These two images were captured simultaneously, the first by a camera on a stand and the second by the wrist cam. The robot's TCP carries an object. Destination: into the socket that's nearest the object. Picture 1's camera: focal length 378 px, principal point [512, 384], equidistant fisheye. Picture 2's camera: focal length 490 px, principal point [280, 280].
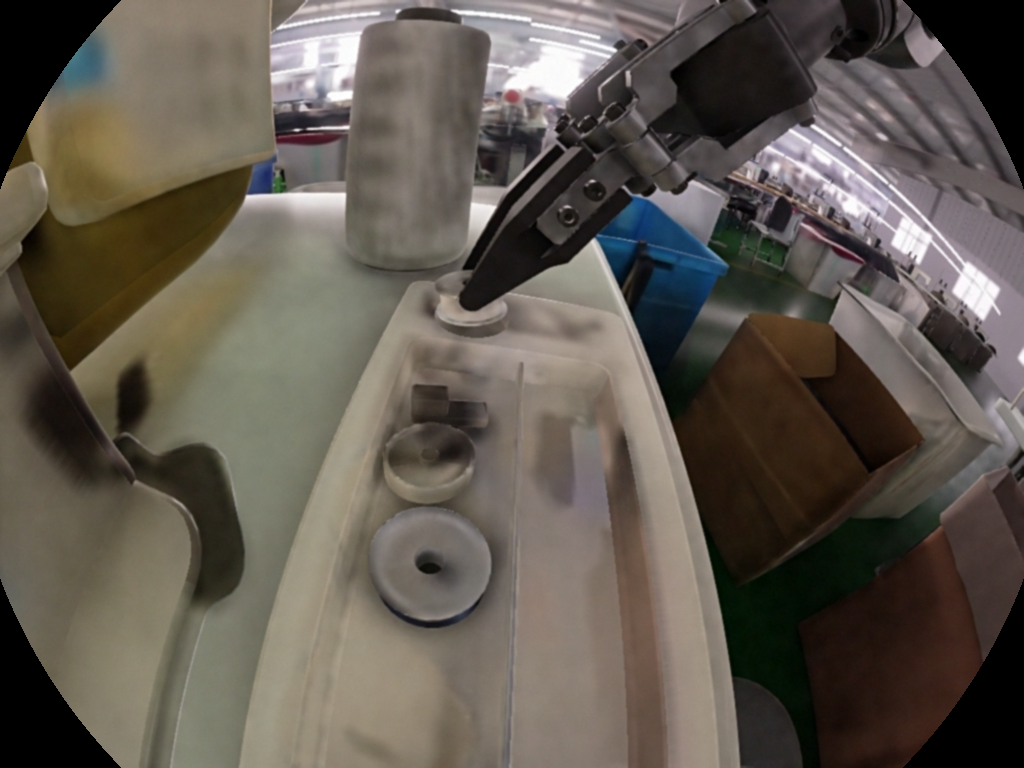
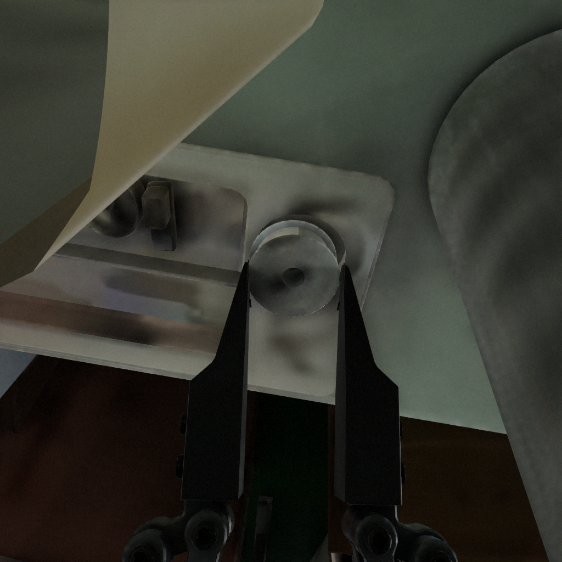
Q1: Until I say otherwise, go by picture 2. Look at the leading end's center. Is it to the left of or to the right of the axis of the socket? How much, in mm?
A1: 1.6 mm left
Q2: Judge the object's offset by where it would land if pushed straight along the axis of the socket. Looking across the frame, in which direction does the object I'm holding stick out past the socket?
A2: To the left.
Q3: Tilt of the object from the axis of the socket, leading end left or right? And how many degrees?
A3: 4.9° left
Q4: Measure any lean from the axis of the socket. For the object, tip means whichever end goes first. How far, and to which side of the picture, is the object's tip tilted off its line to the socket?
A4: 4.9° to the left
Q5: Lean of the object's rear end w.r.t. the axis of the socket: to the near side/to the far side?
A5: Near side
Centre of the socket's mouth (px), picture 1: [471, 316]
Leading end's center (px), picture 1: [471, 309]
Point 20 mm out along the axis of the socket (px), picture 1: [478, 267]
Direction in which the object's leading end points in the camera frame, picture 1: [-0.03, 0.80, 0.60]
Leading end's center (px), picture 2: [292, 260]
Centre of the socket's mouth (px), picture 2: [299, 254]
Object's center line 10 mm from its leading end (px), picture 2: [293, 276]
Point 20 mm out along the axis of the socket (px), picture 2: [293, 296]
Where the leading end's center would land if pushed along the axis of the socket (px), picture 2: [293, 253]
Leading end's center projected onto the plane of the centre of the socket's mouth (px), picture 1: [470, 318]
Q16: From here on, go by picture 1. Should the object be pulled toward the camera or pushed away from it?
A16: pushed
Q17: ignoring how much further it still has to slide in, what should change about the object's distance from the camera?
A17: make it farther
